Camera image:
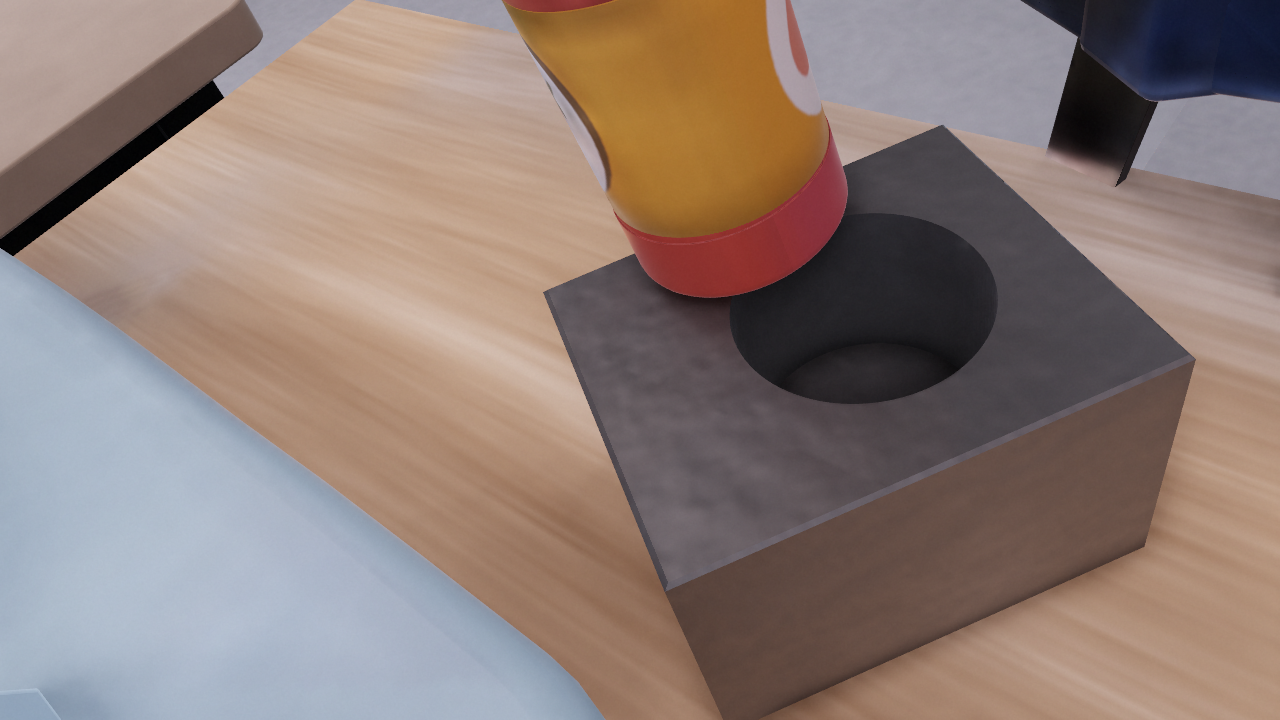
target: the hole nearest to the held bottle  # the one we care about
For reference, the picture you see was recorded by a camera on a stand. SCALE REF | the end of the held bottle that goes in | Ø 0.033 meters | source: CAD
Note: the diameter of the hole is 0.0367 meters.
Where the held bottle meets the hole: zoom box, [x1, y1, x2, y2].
[450, 0, 1150, 700]
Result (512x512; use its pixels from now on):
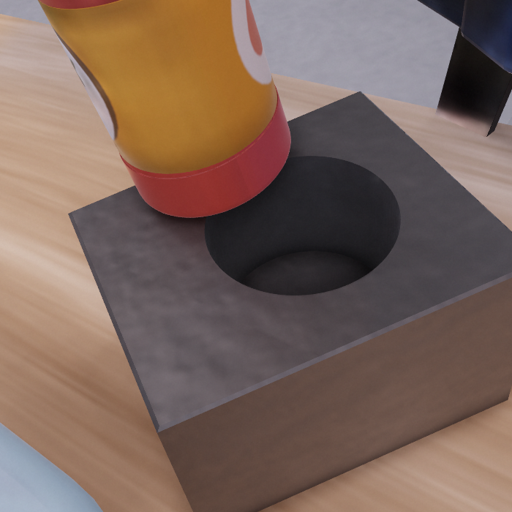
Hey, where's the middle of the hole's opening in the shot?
(299, 219)
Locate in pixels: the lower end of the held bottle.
(213, 162)
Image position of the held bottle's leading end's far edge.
(208, 114)
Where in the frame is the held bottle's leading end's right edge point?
(291, 138)
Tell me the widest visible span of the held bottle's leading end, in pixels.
160
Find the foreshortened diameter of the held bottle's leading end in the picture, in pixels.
100
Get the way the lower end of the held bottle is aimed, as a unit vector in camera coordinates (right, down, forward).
[0.37, 0.62, 0.69]
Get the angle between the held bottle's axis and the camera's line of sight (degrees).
51
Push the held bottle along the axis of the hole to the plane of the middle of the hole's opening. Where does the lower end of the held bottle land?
(216, 176)
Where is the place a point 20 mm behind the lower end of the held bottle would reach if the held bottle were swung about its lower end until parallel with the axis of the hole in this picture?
(196, 82)
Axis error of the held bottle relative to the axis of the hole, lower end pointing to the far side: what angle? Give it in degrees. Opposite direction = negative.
0
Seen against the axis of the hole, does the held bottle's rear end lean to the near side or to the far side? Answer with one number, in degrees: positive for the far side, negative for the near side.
0
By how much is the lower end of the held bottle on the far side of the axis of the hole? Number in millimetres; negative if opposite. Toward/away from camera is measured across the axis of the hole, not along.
16.5
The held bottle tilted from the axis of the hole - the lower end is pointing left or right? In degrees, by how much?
8 degrees right
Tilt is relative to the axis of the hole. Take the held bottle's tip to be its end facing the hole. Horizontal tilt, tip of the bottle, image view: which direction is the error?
Right
